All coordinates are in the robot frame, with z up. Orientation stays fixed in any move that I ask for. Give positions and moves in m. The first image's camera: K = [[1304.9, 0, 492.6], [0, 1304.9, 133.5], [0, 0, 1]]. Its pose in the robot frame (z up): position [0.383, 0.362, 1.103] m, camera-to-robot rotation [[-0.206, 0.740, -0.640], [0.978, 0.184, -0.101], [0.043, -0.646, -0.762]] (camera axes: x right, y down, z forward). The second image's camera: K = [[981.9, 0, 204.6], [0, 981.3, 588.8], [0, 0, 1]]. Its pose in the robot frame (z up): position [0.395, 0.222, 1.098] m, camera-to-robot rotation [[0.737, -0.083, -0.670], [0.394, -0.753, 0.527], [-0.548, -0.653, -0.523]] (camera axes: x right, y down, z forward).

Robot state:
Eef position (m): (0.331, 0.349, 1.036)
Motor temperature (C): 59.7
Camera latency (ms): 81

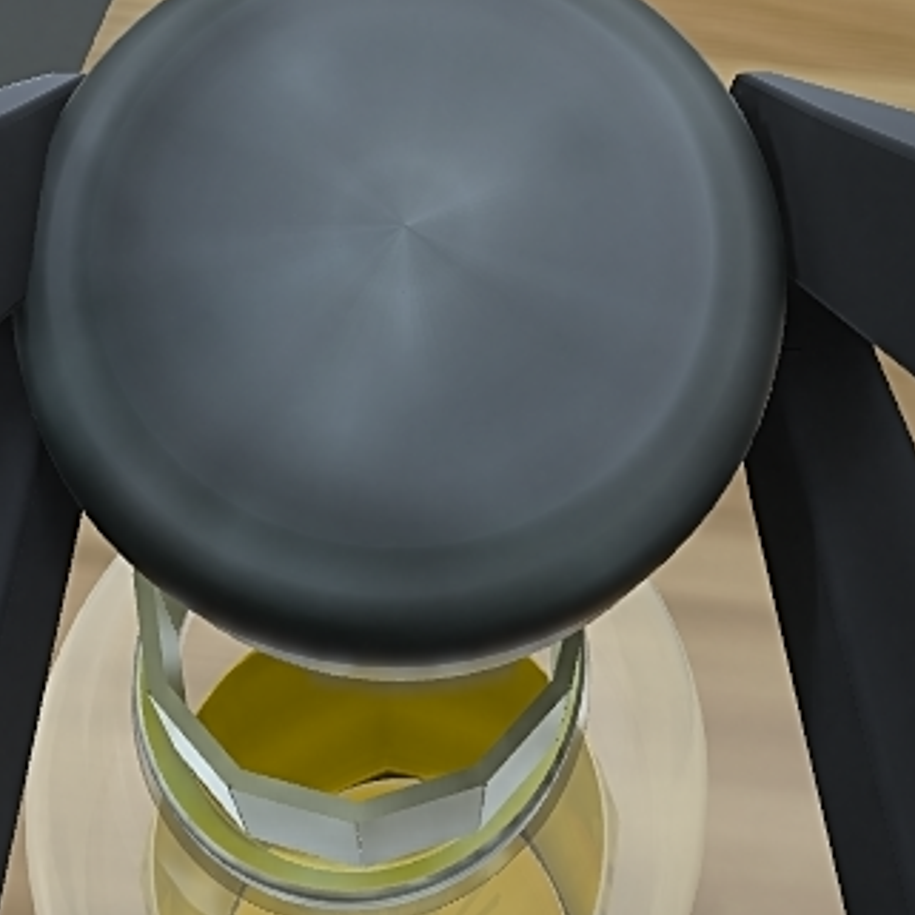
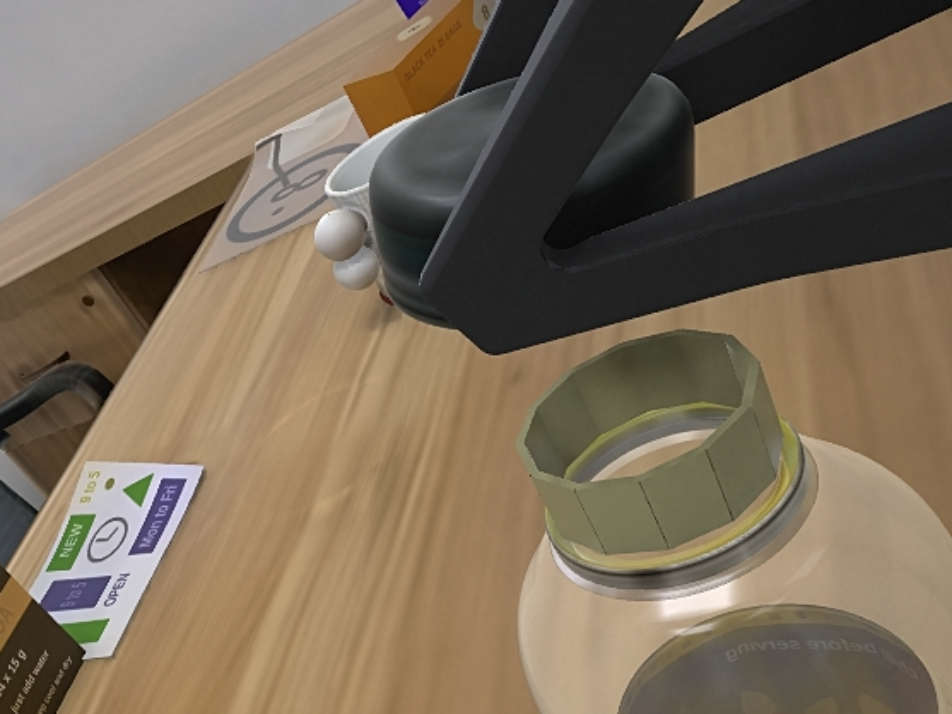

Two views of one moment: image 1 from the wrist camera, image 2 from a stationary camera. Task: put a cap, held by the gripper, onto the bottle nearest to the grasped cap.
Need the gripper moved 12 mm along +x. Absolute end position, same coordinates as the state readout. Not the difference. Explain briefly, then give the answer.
Now at (0.331, 0.349, 1.036)
Move by (0.012, 0.000, 0.000)
x: 0.331 + 0.012 = 0.343
y: 0.349 + 0.000 = 0.349
z: 1.036 + 0.000 = 1.036
=> (0.343, 0.349, 1.036)
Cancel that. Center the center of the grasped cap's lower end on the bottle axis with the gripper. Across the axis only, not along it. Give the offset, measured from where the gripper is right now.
(0.005, -0.002, 0.000)
